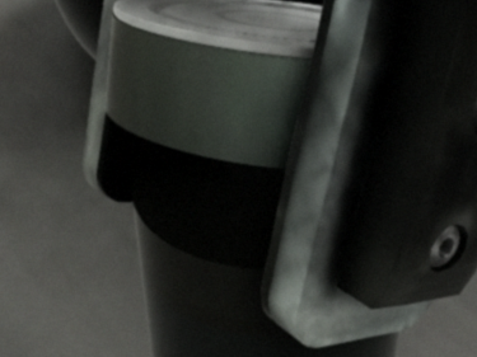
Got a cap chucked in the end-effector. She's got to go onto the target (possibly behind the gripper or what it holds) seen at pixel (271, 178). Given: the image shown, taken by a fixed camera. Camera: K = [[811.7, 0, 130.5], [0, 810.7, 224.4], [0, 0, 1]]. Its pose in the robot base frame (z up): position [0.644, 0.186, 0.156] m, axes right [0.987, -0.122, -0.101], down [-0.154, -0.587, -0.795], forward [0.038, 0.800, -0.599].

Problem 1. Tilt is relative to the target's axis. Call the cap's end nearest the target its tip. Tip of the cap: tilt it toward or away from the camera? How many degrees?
Away, 16°
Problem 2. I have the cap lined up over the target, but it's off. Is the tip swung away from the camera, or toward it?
Toward the camera.
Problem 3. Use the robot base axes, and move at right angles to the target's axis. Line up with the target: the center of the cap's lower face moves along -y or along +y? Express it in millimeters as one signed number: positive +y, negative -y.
+3.7
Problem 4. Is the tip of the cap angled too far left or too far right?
Too far left
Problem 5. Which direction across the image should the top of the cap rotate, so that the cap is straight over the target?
Left
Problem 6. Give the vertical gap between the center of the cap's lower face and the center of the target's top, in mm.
12.1
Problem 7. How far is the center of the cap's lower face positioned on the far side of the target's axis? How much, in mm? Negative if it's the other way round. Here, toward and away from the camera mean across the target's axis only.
-4.2
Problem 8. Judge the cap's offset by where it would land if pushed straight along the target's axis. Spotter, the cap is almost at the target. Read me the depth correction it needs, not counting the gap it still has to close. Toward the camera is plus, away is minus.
-4.2 mm
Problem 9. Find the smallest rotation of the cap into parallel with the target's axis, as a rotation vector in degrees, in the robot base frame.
[13, -13, 0]
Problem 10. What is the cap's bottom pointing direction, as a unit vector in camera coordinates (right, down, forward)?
[-0.09, 0.92, 0.38]
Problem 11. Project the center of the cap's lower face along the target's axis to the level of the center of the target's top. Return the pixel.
x=260, y=195
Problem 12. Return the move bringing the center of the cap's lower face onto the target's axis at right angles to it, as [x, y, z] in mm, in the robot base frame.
[2.5, 3.7, 0.0]
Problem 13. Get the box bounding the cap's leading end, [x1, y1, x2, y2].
[106, 82, 420, 171]
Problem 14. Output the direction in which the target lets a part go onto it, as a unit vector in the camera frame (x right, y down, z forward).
[0.10, 0.79, 0.60]
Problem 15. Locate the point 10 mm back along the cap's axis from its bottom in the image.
x=271, y=42
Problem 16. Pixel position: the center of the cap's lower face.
x=259, y=119
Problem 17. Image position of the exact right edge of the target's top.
x=419, y=176
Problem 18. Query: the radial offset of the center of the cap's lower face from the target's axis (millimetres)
4.5
